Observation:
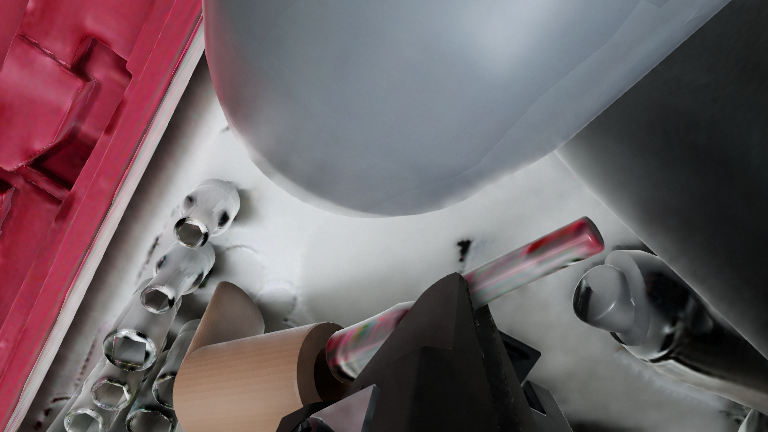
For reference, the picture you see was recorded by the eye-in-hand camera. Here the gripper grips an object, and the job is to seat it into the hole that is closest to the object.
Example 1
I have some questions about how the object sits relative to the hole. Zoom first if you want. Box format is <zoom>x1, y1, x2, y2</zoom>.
<zoom>240, 122, 550, 432</zoom>
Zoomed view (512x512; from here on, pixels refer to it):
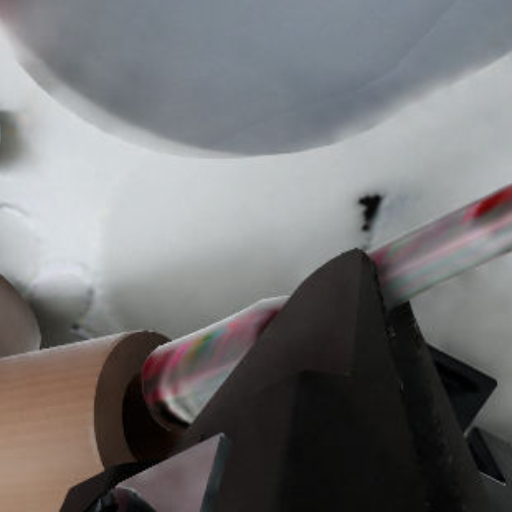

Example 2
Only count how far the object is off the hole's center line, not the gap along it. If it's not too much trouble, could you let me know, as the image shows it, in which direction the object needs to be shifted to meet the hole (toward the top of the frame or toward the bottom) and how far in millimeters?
Toward the bottom of the frame, 3 mm

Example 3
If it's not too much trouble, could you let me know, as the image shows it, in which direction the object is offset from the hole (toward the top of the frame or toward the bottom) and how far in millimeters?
Toward the top of the frame, 3 mm

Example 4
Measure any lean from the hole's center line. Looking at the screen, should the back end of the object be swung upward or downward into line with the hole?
downward

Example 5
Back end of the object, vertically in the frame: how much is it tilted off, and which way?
13°, up
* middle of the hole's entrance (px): (154,418)
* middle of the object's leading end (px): (166,393)
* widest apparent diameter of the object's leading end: 88 px
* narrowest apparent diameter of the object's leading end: 54 px
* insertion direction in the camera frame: [-0.82, 0.26, 0.51]
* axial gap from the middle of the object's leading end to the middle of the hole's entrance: 2 mm
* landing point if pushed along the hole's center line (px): (150,395)
